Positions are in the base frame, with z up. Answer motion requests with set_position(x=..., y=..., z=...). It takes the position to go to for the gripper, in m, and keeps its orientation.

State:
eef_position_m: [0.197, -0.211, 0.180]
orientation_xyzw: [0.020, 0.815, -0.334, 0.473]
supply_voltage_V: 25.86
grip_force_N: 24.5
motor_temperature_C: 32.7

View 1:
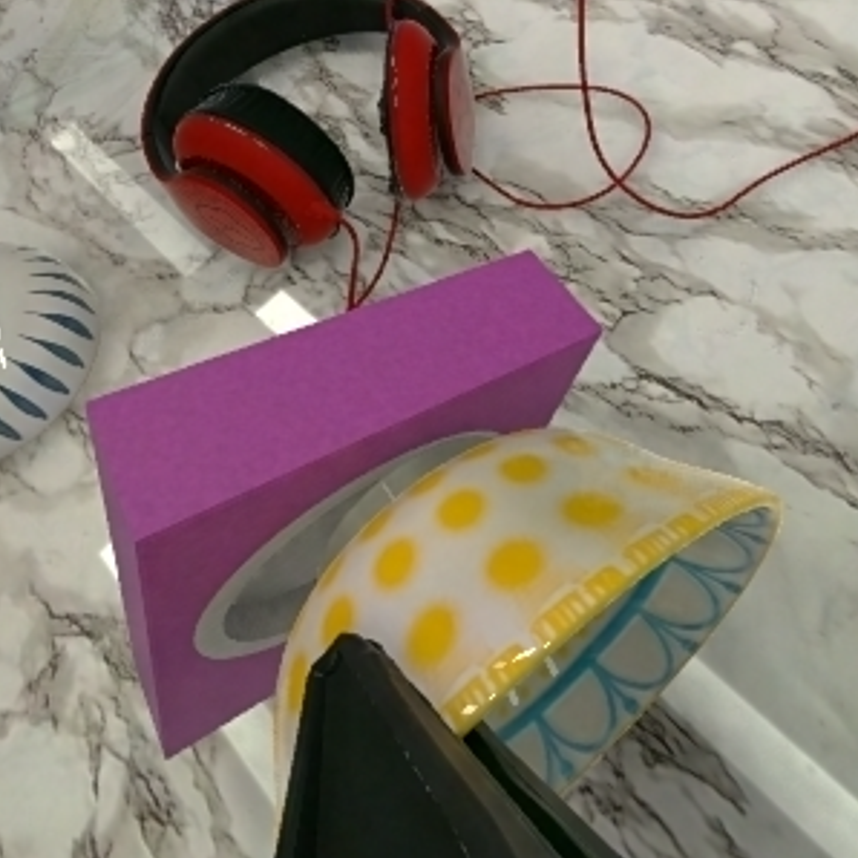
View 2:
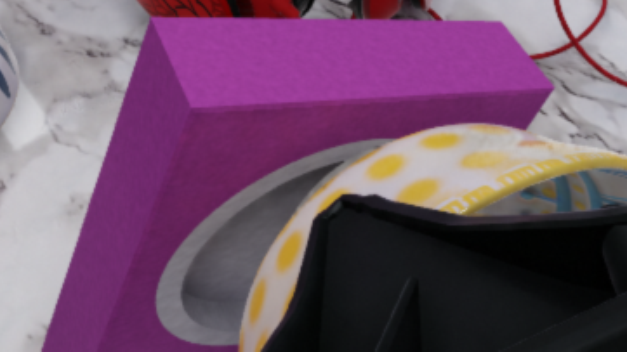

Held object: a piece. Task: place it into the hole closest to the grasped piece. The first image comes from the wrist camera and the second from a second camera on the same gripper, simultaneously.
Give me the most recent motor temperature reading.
32.7 C
